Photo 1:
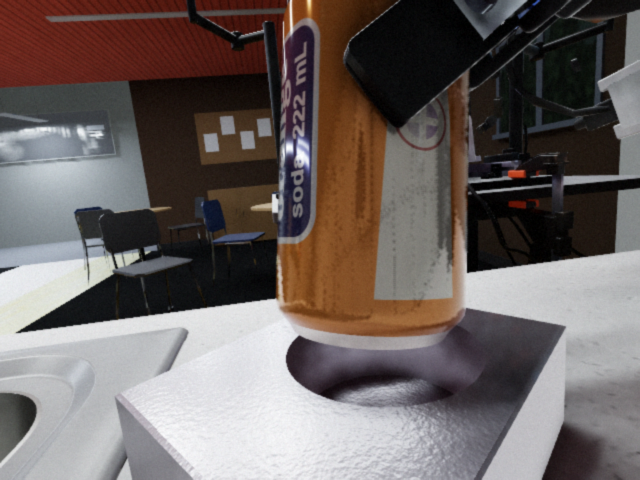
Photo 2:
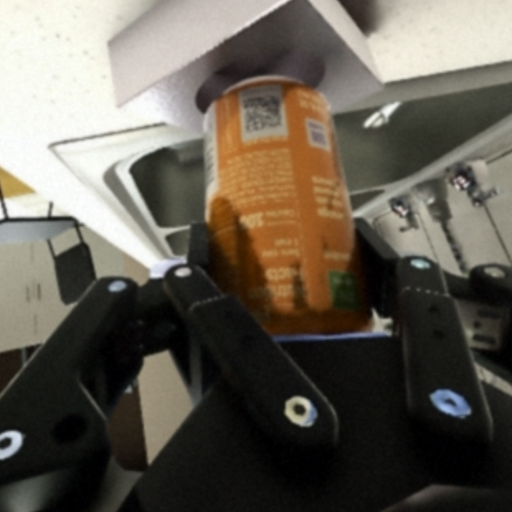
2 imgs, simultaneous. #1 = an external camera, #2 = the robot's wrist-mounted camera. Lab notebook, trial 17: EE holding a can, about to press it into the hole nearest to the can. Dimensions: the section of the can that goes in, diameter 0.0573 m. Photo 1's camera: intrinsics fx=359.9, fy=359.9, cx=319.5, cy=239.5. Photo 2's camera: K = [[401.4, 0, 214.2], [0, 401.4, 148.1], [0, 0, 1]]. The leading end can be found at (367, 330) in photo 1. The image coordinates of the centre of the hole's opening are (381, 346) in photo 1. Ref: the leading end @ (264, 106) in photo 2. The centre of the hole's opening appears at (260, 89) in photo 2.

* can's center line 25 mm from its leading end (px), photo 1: (368, 250)
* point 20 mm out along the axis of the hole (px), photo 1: (377, 286)
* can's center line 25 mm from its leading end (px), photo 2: (270, 153)
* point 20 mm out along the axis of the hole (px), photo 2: (271, 128)
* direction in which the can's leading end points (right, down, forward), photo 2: [-0.03, -0.87, 0.48]
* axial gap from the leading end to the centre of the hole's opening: 6.8 mm
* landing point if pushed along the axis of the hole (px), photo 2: (261, 93)
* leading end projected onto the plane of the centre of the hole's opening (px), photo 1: (368, 350)
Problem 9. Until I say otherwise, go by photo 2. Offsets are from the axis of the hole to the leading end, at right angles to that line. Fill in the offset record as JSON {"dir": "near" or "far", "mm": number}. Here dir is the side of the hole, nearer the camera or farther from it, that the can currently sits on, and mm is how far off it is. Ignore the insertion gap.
{"dir": "far", "mm": 4.5}
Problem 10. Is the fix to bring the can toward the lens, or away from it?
Toward the lens, 4.5 mm.
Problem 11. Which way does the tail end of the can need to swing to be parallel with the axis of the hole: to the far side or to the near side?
far side
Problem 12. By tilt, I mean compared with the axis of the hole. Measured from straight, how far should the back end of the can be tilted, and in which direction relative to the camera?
10°, away from the camera
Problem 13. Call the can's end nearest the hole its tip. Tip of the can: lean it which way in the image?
Left
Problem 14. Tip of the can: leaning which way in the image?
Right
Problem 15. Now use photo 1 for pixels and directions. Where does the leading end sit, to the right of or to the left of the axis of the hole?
left
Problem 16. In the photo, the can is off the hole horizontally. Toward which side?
The left side
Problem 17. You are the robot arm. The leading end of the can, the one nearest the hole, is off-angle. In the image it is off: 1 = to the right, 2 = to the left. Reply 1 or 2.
2
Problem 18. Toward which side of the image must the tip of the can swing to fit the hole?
Right
